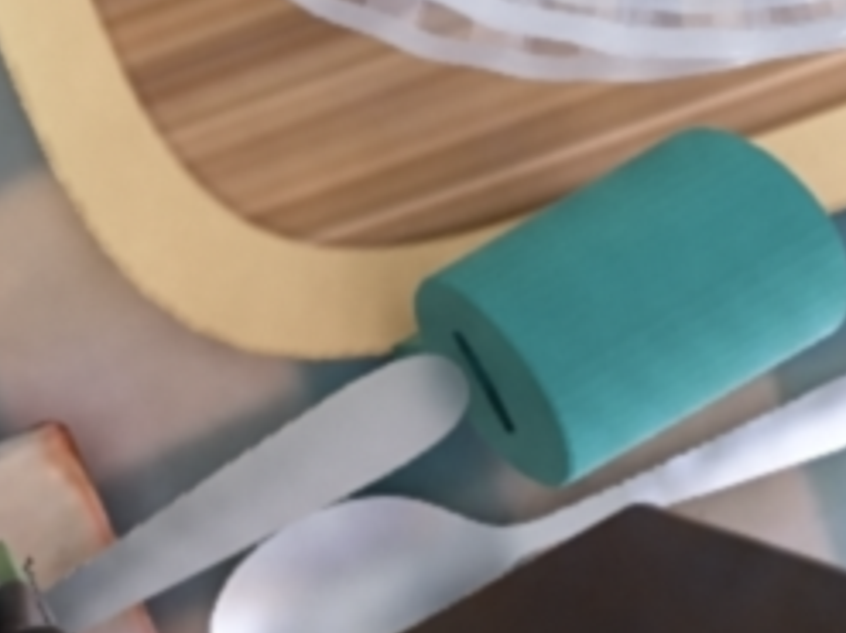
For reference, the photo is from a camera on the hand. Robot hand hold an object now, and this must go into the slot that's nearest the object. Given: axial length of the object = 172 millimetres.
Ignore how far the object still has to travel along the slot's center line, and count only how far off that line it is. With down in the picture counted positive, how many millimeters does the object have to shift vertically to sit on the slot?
3.0 mm
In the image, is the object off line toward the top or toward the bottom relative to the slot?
Toward the top
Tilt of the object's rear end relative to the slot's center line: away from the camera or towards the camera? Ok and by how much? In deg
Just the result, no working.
towards, 2 degrees
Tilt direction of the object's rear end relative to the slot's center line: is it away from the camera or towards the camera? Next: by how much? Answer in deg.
towards, 2 degrees
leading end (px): x=463, y=374
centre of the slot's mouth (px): x=486, y=383
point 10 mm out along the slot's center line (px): x=431, y=415
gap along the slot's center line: 2.7 mm
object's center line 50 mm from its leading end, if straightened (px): x=190, y=532
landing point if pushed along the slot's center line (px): x=478, y=366
